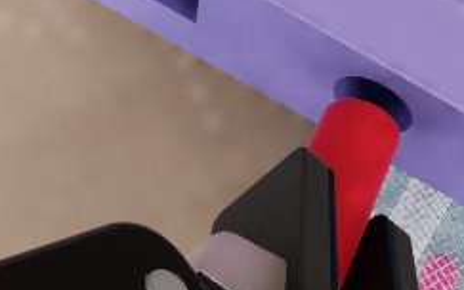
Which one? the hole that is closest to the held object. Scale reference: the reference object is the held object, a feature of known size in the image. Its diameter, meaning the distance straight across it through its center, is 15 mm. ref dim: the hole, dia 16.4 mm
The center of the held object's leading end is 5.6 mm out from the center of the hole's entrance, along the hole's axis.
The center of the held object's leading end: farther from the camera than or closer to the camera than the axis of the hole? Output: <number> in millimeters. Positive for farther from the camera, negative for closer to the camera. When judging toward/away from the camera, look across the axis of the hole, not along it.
-2.4
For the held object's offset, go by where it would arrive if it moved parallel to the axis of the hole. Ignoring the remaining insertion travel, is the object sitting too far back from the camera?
No.
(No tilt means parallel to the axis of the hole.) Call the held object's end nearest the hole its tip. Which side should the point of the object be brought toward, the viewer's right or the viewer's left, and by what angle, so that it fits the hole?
The viewer's right, 3°
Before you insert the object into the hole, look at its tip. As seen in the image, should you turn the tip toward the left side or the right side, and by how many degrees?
The right side, 3 degrees
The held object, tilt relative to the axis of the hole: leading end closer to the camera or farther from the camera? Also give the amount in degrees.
7° farther
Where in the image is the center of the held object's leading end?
x=363, y=123
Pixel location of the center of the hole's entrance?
x=372, y=105
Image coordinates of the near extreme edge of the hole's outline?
x=383, y=84
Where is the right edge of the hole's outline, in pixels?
x=411, y=126
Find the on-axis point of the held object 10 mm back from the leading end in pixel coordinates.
x=344, y=165
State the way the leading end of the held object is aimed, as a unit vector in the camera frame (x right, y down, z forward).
[0.32, -0.78, 0.53]
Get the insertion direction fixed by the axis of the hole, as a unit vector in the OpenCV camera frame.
[0.41, -0.80, 0.44]
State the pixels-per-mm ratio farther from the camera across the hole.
2.7
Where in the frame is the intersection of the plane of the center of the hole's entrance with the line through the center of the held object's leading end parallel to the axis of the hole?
x=375, y=99
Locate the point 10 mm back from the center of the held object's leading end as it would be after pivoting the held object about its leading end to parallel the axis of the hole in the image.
x=340, y=166
